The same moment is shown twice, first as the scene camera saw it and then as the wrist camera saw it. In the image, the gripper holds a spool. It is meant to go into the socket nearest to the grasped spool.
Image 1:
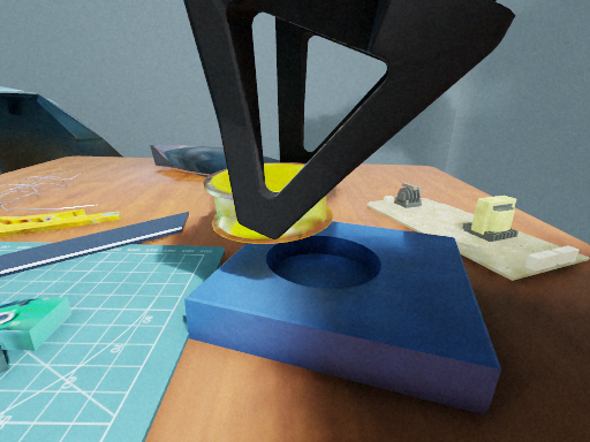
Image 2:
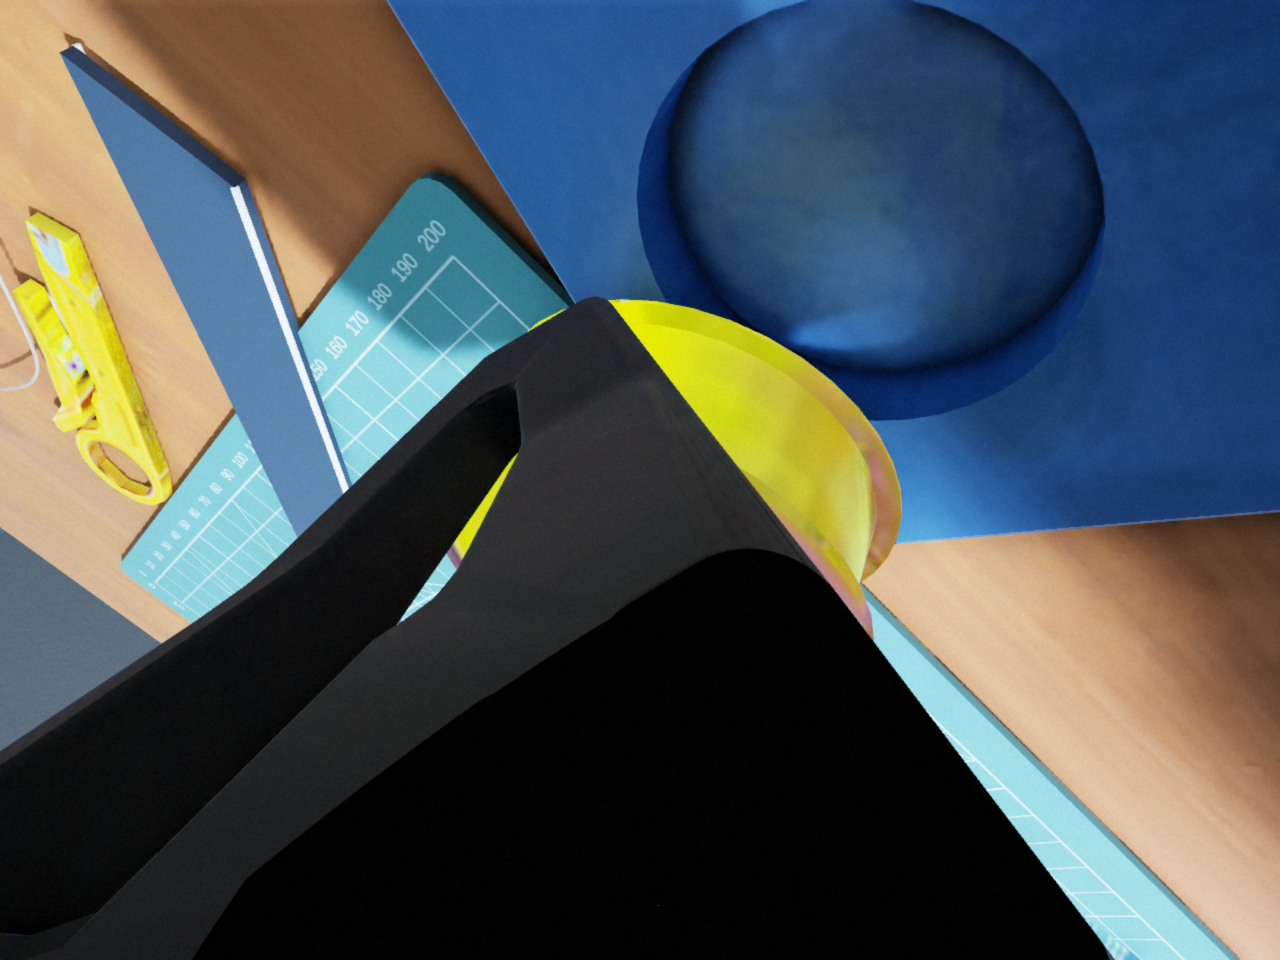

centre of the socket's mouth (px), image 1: (323, 258)
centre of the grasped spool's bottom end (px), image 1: (272, 216)
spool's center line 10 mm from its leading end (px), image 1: (271, 193)
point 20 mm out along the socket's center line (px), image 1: (325, 215)
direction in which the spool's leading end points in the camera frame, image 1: [0.04, 0.92, 0.39]
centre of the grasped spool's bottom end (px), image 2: (688, 471)
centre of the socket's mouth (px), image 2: (849, 241)
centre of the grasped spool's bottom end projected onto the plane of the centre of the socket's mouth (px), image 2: (744, 362)
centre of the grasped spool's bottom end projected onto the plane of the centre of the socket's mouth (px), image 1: (272, 262)
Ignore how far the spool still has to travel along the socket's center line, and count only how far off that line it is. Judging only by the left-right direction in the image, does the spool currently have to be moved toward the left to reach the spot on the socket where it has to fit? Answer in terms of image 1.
No
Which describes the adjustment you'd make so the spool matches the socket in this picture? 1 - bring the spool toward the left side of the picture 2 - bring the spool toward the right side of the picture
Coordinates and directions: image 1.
2
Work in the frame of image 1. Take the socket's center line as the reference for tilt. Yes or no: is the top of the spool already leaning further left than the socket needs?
yes
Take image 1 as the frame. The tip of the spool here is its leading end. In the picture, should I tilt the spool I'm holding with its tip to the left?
Yes
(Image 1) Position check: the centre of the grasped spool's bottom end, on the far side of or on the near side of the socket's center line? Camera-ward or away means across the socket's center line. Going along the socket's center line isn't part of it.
near side
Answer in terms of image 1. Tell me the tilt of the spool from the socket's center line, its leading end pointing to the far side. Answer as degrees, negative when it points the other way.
3
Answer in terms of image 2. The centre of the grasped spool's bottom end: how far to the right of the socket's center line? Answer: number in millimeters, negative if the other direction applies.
-4.9
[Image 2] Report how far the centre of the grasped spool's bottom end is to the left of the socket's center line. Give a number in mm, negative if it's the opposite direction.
4.9
